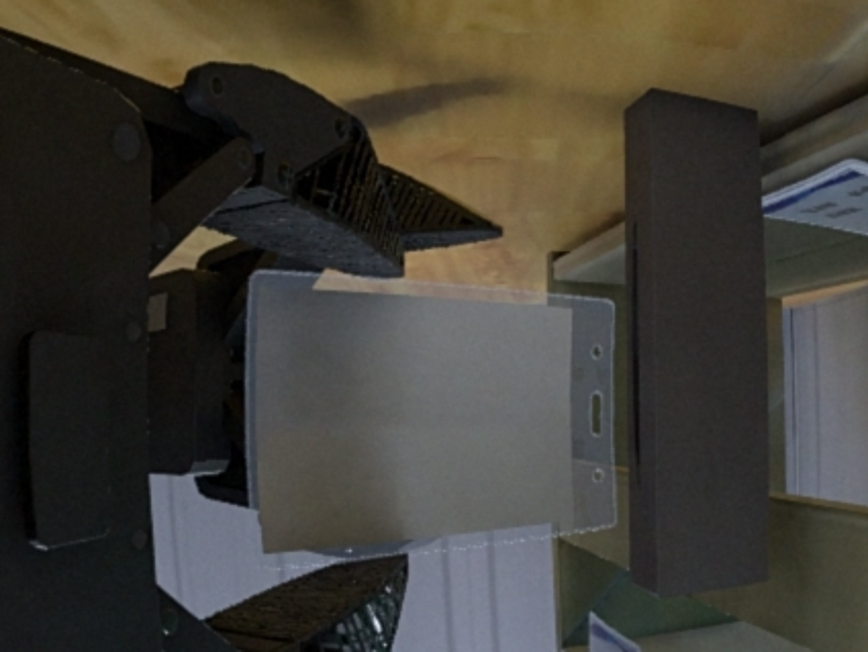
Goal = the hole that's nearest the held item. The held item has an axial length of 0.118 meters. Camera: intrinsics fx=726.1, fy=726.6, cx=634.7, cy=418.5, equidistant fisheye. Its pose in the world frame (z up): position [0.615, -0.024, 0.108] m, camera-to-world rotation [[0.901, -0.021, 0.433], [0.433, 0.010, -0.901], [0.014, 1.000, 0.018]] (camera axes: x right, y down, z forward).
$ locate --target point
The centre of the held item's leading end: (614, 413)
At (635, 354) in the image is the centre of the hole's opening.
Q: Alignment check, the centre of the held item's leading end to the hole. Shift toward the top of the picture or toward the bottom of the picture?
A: up
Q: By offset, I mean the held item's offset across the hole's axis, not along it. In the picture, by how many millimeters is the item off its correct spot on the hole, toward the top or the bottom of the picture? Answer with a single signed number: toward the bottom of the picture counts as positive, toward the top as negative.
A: +19.8 mm
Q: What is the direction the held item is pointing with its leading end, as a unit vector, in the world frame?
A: [0.96, -0.27, 0.00]
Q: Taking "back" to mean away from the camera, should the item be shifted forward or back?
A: back
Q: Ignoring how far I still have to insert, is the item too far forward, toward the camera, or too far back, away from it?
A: It's too far forward.
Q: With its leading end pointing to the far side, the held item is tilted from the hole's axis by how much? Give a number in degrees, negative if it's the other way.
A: 15.7
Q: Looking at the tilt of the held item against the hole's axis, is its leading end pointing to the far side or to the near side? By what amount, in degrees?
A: 15.7 degrees to the far side
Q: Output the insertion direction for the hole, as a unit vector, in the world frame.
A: [1.00, 0.00, 0.00]
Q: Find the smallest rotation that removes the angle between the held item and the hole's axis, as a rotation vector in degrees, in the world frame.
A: [0, 0, 16]
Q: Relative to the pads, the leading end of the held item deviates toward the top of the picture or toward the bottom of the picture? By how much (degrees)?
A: 0.1 degrees down
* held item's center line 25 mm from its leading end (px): (551, 414)
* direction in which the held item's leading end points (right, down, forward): [0.75, -0.02, 0.66]
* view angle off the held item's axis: 50.3 degrees
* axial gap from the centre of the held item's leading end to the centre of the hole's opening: 8.8 mm
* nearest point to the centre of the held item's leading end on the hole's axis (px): (611, 353)
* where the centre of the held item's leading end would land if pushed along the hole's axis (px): (638, 413)
